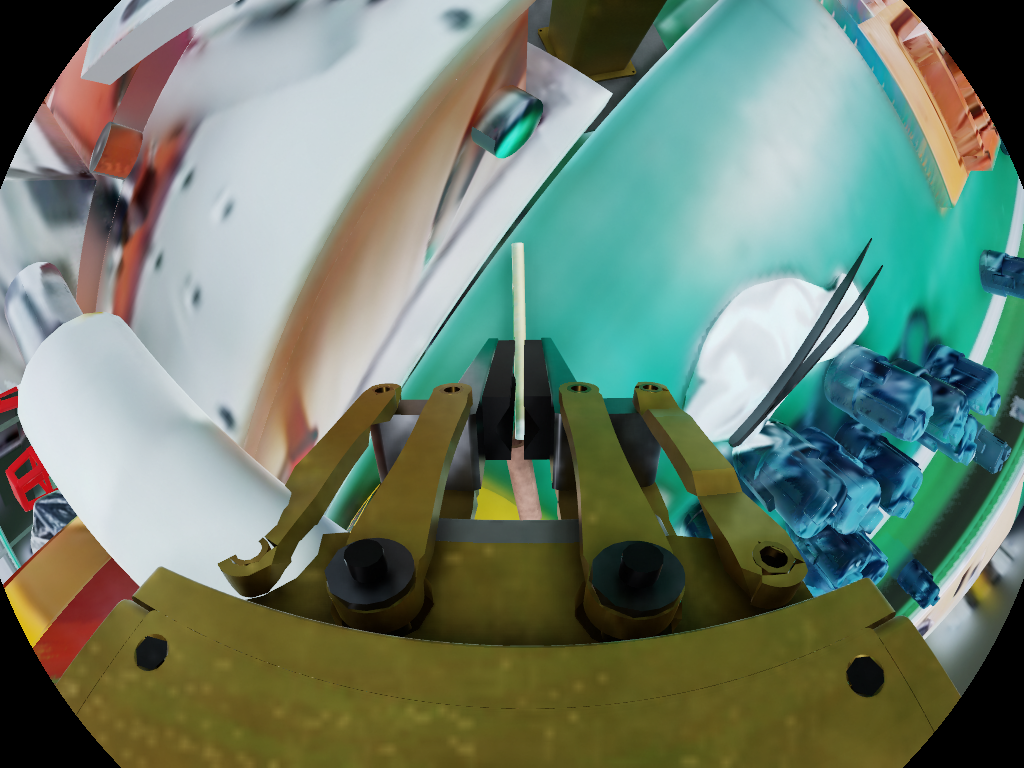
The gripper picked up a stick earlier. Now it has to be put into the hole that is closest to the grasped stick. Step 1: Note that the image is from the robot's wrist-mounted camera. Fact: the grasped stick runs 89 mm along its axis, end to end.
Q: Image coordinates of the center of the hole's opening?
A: (515, 442)
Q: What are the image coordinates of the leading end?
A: (521, 438)
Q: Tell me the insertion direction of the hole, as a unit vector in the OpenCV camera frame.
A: [0.18, 0.93, 0.32]
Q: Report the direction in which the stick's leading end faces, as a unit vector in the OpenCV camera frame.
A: [0.02, 0.98, 0.21]
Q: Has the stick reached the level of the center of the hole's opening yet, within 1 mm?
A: yes
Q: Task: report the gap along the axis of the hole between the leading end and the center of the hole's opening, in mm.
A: 0.7
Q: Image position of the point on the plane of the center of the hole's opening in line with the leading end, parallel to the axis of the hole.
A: (521, 439)
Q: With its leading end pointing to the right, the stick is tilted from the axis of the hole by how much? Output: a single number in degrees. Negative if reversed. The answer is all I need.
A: -9
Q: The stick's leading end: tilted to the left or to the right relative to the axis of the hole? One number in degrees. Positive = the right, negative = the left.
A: -9
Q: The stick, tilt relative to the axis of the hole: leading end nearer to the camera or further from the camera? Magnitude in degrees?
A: 6 degrees nearer
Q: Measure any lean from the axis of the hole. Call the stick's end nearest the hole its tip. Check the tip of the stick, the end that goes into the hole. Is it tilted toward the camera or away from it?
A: Toward the camera
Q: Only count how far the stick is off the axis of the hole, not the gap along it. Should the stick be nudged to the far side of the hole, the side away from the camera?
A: No
